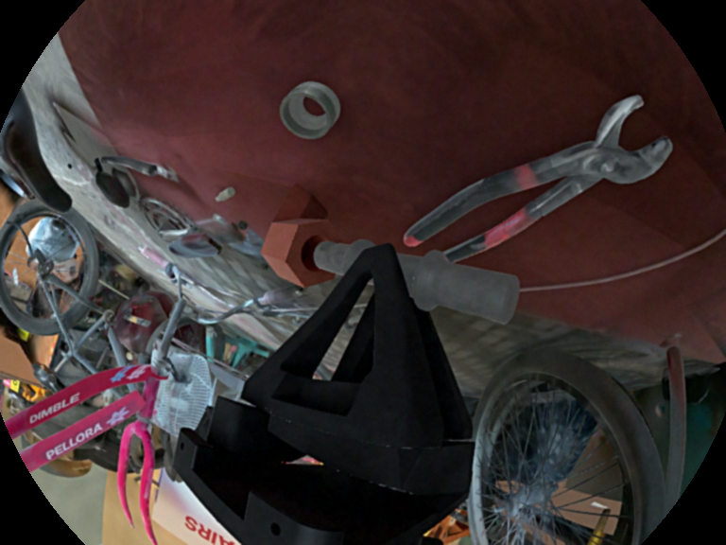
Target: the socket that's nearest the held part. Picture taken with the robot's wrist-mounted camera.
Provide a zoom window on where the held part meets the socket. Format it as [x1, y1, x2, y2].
[250, 190, 450, 390]
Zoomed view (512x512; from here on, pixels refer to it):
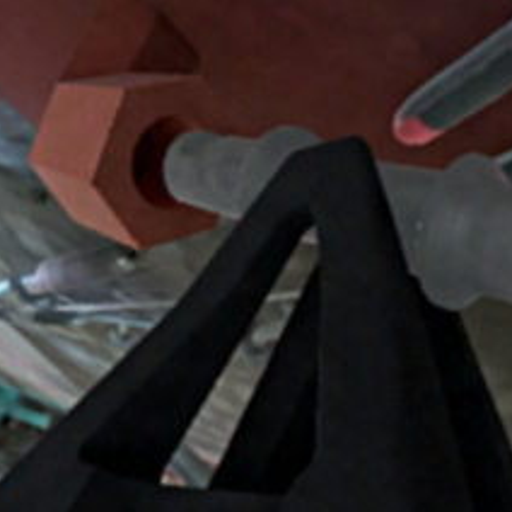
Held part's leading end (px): [191, 166]
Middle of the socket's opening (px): [172, 162]
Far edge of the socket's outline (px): [209, 171]
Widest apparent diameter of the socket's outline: 95 px
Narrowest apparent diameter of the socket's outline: 78 px
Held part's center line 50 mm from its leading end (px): [358, 206]
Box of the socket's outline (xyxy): [131, 115, 211, 209]
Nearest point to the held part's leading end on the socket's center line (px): [223, 174]
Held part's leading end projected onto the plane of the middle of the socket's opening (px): [142, 154]
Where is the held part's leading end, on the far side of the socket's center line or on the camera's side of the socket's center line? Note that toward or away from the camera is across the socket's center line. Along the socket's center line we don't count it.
Camera's side
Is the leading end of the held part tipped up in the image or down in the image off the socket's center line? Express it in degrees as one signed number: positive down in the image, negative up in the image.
0
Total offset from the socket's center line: 9.5 mm
